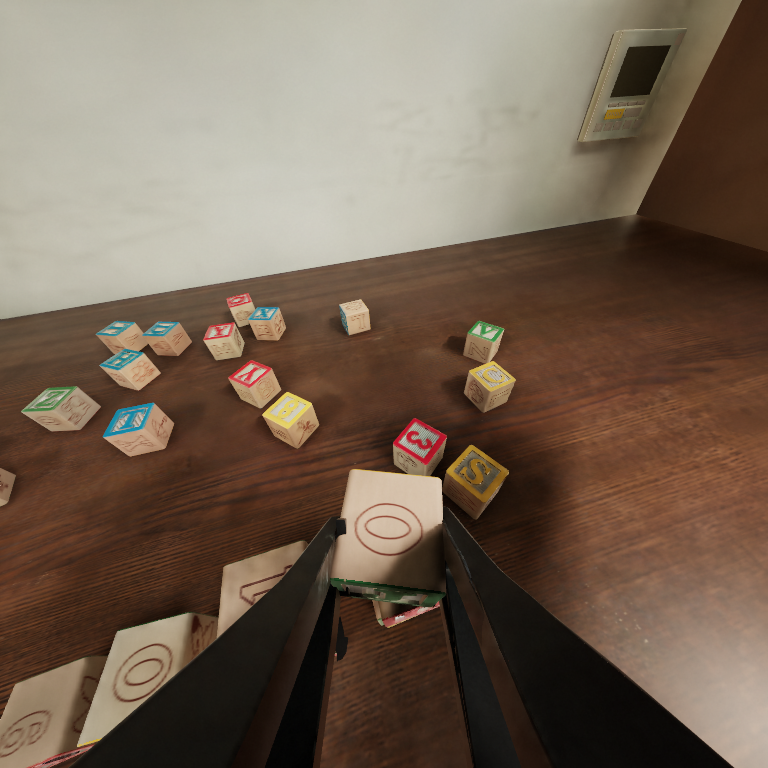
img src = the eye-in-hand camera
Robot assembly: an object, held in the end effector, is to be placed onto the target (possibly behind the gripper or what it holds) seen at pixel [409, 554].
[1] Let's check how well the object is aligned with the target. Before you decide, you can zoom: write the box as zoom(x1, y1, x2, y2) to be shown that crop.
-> zoom(260, 440, 520, 700)
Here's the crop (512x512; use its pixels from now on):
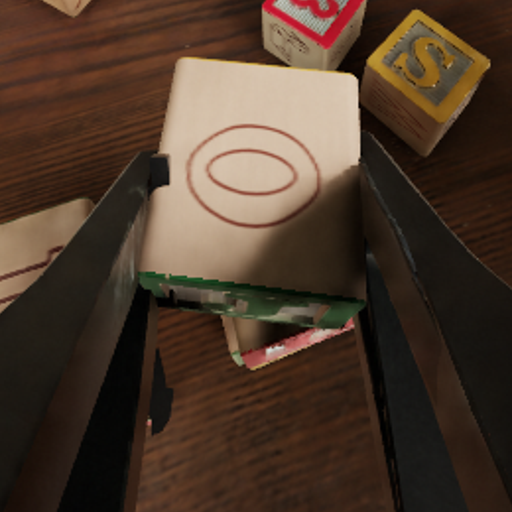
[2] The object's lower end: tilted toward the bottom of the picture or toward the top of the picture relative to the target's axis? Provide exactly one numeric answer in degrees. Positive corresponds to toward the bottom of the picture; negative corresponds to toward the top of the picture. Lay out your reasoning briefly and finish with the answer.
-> Lower end at [254, 215]
20 mm back along its center line: [257, 182]
If it were straight, that would be at [250, 180]
The difference has a component of 1.1 px toward the bottom of the picture
At about 6.96 px/mm, that's 1.1 / 6.96 = 0.2 mm
Its back end leans asin(0.2 / 20) = 1° that way, so its lower end points toward the top of the picture
=> -1
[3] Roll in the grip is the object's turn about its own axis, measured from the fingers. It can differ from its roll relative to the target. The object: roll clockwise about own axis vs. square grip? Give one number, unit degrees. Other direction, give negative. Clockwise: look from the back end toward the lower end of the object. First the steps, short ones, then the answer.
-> Across its lower end, its midline runs from [174, 206] to [336, 225]
Square in the fingers, that would run from [173, 218] to [335, 212]
So it's rolled about 8° clockwise
=> 8
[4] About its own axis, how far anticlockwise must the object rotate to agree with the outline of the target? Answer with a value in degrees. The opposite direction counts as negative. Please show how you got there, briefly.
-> Across its lower end, its midline runs from [174, 206] to [336, 225]
Matched to the target, that would run from [174, 242] to [330, 190]
So it's rolled about 22° clockwise
=> 22
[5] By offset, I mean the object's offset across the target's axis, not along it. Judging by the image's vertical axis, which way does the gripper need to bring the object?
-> Down
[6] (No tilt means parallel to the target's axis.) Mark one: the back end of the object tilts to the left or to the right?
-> right
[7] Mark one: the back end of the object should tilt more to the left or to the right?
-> left
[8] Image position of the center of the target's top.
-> [294, 225]
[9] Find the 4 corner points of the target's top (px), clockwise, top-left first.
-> [199, 167], [336, 122], [405, 294], [241, 358]
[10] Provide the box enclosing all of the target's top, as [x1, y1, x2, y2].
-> [199, 122, 405, 358]
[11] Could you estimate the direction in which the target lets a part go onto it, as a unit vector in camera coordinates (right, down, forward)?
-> [0.05, 0.70, 0.71]
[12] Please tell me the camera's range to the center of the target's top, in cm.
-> 11.9 cm
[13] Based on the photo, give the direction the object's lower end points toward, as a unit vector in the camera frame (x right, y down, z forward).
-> [-0.01, 0.69, 0.72]
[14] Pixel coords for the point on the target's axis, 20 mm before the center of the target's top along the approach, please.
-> [297, 193]
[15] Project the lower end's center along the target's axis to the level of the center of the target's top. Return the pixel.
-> [255, 220]
